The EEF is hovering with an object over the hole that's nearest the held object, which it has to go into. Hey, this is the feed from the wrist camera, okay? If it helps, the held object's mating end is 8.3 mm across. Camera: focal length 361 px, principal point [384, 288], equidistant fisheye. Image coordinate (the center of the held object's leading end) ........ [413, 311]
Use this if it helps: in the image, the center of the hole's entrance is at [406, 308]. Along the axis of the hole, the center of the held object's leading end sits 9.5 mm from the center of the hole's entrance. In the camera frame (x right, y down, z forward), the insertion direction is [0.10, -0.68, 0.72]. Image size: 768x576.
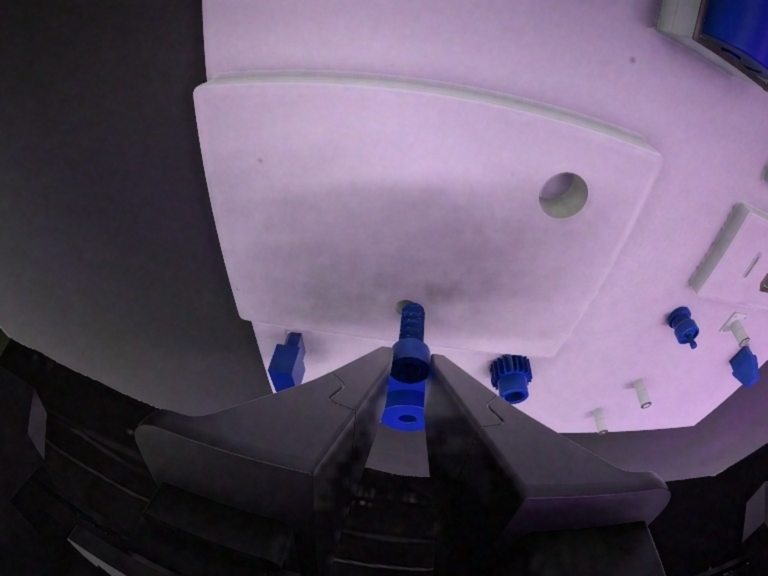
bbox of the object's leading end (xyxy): [402, 302, 424, 320]
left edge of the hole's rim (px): [394, 307]
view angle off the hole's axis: 46°
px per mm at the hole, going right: 2.5
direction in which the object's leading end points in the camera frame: [0.09, -0.58, 0.81]
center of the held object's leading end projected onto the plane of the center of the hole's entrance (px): [414, 293]
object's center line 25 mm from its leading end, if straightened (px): [410, 368]
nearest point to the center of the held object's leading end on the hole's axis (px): [404, 326]
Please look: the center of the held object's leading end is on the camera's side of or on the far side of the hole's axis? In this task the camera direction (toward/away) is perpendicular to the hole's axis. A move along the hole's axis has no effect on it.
camera's side
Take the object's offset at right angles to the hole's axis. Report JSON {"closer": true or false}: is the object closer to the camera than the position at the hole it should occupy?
{"closer": true}
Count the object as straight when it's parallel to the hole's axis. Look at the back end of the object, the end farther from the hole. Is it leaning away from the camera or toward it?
Toward it
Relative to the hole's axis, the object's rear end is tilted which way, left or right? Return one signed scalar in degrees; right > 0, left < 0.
0
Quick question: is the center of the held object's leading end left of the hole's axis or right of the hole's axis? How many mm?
right, 2.9 mm
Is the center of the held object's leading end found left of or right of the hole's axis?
right
